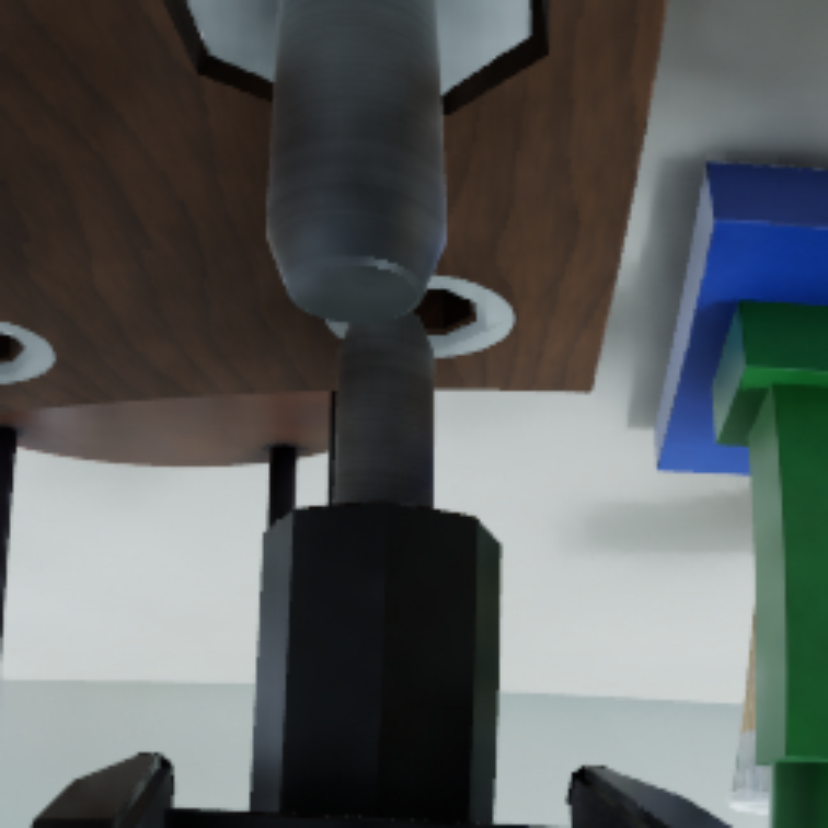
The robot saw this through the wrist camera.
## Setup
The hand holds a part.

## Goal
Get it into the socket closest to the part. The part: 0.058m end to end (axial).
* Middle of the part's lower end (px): (386, 320)
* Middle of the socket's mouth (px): (419, 319)
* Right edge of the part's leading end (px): (425, 321)
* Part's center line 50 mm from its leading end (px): (372, 796)
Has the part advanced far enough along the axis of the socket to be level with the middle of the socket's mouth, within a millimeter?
Yes
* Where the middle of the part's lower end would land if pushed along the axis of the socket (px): (386, 316)
